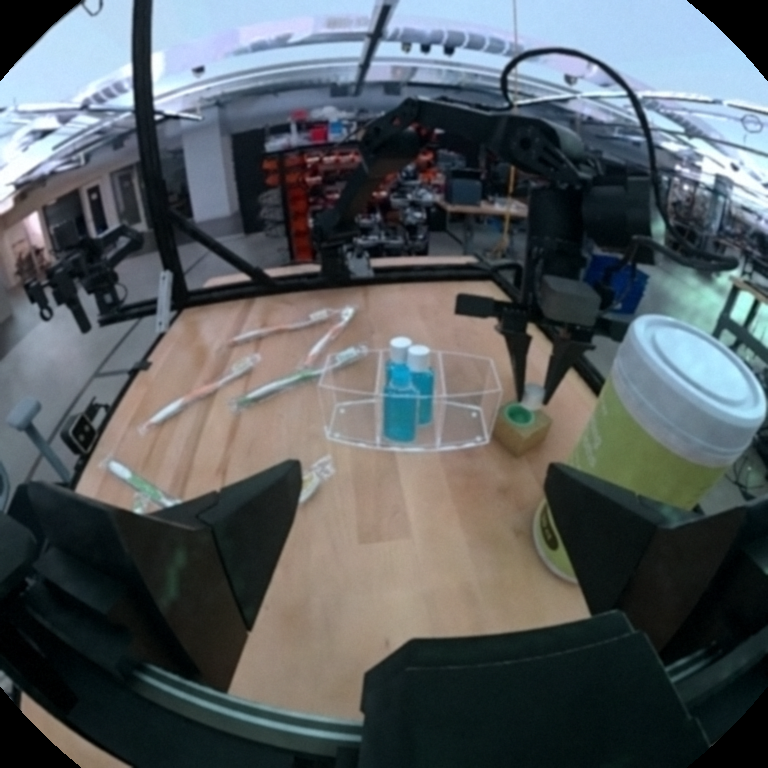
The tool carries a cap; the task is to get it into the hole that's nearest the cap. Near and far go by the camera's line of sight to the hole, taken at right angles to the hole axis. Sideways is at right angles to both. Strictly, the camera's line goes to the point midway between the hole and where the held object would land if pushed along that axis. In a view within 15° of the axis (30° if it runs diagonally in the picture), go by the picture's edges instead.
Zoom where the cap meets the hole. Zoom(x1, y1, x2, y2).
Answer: zoom(460, 350, 560, 450)
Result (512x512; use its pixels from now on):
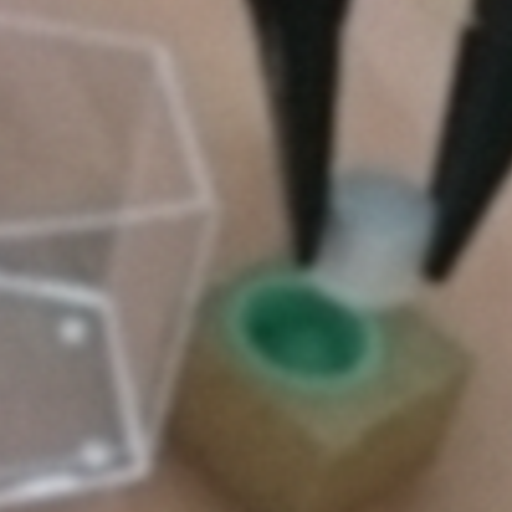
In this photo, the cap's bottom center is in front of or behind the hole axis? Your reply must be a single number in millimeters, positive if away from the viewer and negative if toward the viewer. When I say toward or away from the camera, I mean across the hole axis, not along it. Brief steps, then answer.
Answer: Bottom at (359, 270), hole at (305, 330)
Gap along the axis ≈ 27.5 mm
Pushed straight in, it lands at (324, 367)
Its miss has a component of 28.7 px toward the viewer
Scale that way ≈ 3.11 px/mm
Offset = 28.7 / 3.11 = 9.2 mm
Answer: -9.2
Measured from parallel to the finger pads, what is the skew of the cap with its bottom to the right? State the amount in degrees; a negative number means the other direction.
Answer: 0
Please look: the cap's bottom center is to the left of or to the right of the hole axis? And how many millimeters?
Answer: right, 6.8 mm
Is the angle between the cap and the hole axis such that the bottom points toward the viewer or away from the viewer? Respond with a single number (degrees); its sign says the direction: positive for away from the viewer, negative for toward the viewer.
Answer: 0
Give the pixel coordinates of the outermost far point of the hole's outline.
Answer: (319, 290)
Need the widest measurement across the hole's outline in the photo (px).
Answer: 130 px
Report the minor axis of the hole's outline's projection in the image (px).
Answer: 87 px
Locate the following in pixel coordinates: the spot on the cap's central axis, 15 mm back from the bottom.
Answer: (378, 213)
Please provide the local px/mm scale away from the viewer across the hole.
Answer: 3.1
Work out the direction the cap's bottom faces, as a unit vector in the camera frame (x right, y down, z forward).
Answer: [0.01, 0.77, 0.63]
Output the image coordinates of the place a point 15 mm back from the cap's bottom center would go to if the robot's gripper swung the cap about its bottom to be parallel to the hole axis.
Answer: (378, 213)
